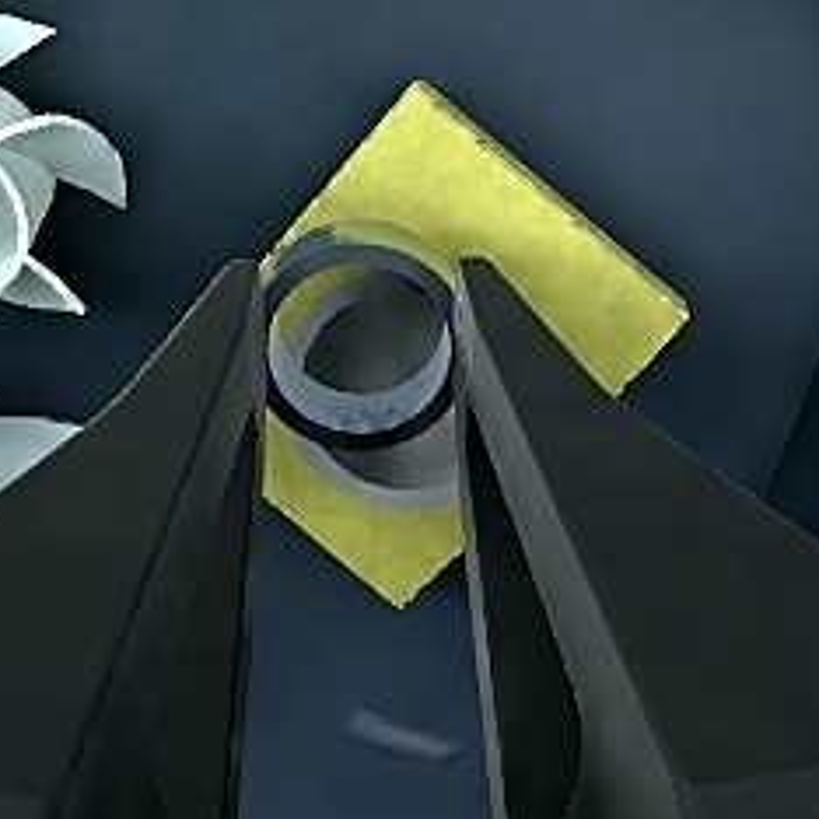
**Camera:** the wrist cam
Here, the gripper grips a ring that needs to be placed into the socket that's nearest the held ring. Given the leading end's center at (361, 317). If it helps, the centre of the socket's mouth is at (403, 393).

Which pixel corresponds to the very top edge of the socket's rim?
(404, 291)
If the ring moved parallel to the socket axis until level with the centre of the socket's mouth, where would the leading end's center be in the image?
(368, 308)
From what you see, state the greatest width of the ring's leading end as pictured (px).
206
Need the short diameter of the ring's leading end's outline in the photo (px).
192
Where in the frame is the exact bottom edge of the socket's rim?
(402, 490)
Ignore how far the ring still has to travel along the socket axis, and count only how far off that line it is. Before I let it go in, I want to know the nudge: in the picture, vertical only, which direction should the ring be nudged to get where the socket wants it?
Down
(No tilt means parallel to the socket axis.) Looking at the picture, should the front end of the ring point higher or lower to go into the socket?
lower
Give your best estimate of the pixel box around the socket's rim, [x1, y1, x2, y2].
[300, 292, 509, 490]
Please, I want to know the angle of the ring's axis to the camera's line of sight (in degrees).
18
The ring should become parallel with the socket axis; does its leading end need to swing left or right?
Right
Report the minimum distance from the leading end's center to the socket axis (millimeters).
11
